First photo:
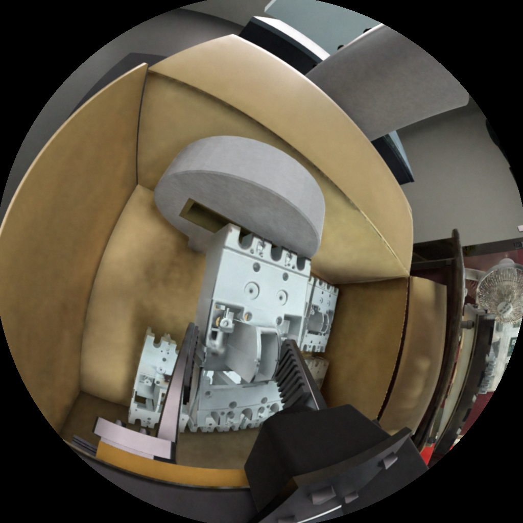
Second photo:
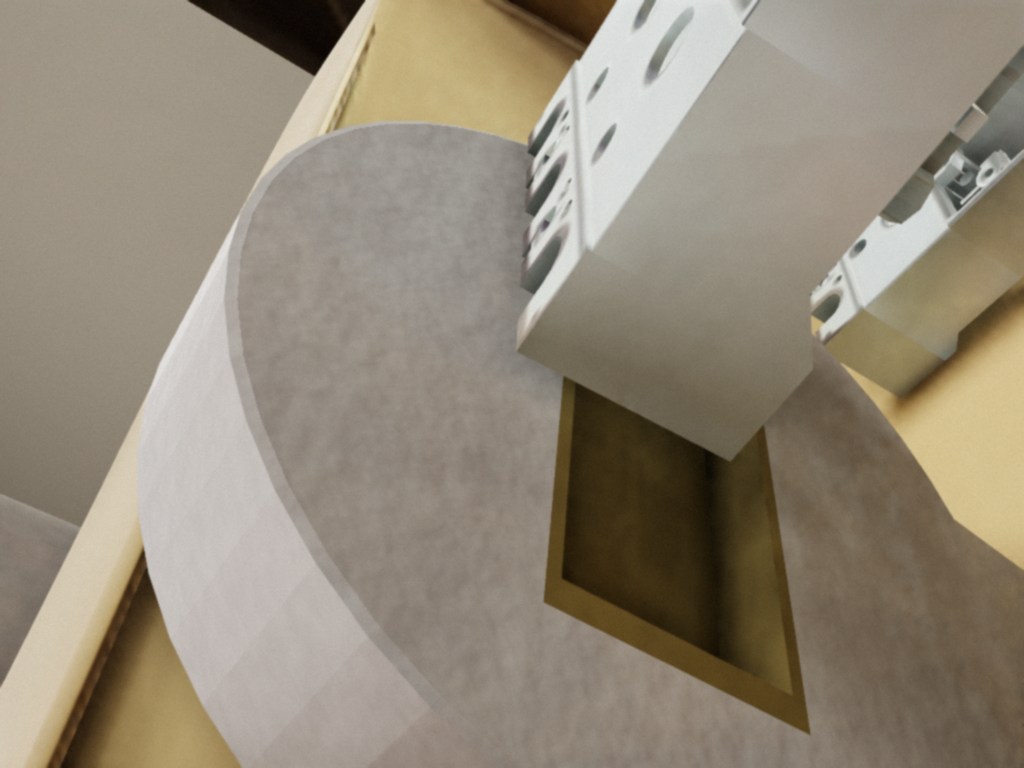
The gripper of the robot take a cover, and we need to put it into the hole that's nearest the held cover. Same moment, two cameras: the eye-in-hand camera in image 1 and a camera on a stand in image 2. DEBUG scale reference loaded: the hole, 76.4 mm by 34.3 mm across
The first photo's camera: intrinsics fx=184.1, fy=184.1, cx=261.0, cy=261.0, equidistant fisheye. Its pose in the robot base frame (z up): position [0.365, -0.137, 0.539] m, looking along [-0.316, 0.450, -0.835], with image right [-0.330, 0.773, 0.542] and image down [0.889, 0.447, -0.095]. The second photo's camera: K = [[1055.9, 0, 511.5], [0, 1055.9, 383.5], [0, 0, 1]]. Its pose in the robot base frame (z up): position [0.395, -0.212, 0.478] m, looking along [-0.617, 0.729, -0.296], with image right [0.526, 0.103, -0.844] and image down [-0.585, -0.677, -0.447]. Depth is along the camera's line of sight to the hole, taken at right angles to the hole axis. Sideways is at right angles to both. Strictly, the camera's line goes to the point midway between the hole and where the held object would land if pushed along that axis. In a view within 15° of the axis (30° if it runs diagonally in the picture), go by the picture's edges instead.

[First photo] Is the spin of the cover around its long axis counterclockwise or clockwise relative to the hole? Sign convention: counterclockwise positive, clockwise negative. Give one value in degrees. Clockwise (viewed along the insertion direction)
1
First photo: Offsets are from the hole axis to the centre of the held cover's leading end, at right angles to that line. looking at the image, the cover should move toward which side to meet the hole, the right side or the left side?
the left side
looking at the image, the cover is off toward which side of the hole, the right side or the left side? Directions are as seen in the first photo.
the right side
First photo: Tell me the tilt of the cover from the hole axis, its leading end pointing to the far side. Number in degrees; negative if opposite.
0
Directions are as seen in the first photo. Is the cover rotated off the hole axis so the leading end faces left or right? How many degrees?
left, 6°
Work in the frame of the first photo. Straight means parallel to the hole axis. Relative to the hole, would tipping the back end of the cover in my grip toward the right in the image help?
No
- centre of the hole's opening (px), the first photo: (231, 232)
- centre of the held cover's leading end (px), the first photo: (263, 247)
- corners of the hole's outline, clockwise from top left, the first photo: (194, 201), (281, 249), (257, 254), (183, 217)
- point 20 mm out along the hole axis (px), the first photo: (223, 255)
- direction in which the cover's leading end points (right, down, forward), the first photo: [0.17, -0.95, 0.26]
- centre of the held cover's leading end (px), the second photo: (612, 272)
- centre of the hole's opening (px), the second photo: (672, 431)
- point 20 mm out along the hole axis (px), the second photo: (762, 341)
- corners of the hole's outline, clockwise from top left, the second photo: (585, 241), (742, 337), (792, 695), (561, 578)
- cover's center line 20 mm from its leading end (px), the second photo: (687, 169)
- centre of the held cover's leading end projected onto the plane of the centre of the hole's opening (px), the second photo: (593, 295)
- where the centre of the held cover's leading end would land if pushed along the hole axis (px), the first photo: (265, 241)
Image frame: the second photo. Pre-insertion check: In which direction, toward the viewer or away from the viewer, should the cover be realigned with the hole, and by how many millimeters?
Toward the viewer, 15 mm
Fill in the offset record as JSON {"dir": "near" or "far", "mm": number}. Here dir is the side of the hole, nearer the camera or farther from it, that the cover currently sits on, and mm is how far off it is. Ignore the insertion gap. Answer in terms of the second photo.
{"dir": "far", "mm": 15}
